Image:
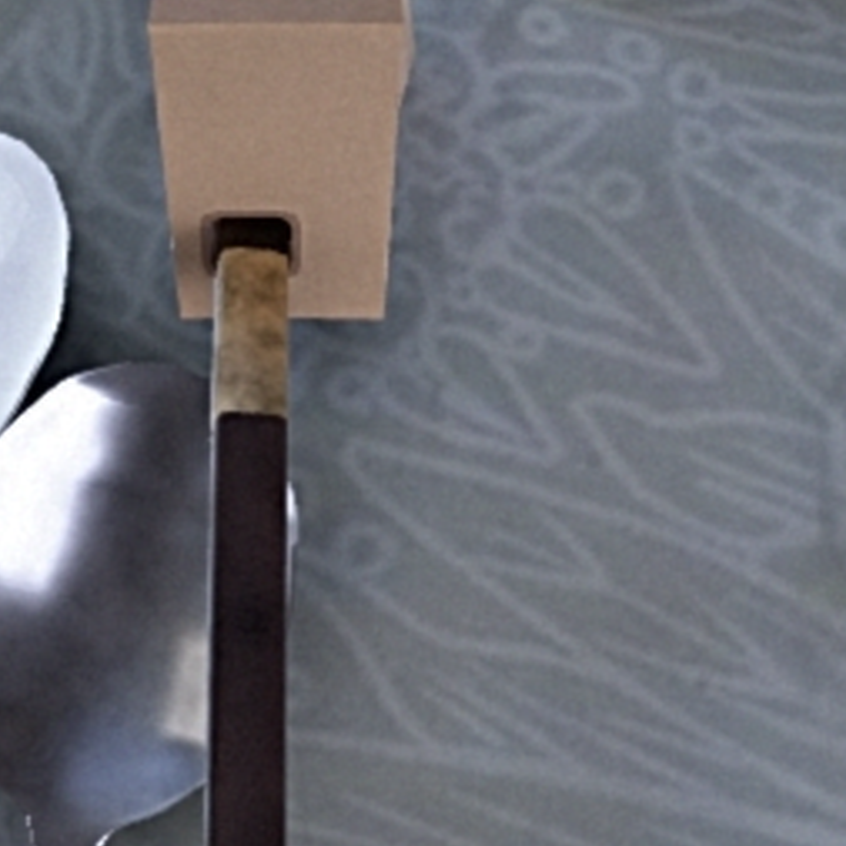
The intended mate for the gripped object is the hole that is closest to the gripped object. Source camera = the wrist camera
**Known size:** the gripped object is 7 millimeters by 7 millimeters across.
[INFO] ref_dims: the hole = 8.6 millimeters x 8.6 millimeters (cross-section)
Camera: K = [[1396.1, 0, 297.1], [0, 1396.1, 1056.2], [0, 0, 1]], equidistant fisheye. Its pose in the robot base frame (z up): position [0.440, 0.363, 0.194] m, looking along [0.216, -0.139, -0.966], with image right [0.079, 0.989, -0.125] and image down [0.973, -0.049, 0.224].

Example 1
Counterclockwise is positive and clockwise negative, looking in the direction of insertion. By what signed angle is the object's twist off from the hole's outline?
-10°
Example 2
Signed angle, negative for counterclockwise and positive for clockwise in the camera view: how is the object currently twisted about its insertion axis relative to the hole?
10°
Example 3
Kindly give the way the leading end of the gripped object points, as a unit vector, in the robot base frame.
[-0.92, 0.02, -0.38]
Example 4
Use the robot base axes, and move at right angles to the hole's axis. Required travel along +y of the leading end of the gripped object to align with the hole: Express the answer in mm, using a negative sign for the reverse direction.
-0.1
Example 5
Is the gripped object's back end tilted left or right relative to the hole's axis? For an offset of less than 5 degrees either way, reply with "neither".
neither
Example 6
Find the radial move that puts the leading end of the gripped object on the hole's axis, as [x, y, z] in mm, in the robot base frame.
[-0.1, -0.1, 0.3]
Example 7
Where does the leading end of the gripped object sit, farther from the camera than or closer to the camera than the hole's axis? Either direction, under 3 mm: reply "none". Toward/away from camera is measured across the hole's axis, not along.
none
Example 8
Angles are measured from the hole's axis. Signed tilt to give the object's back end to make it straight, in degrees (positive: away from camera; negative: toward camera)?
-3°
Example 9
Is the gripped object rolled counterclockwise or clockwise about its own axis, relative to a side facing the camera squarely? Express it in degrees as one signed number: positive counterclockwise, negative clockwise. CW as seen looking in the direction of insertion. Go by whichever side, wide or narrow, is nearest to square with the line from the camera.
-7
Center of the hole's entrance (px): (250, 245)
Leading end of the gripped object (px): (251, 264)
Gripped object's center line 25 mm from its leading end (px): (248, 458)
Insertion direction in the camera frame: [0.02, -0.97, 0.22]
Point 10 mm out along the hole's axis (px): (247, 312)
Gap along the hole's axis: 2.7 mm
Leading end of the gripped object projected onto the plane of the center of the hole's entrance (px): (252, 247)
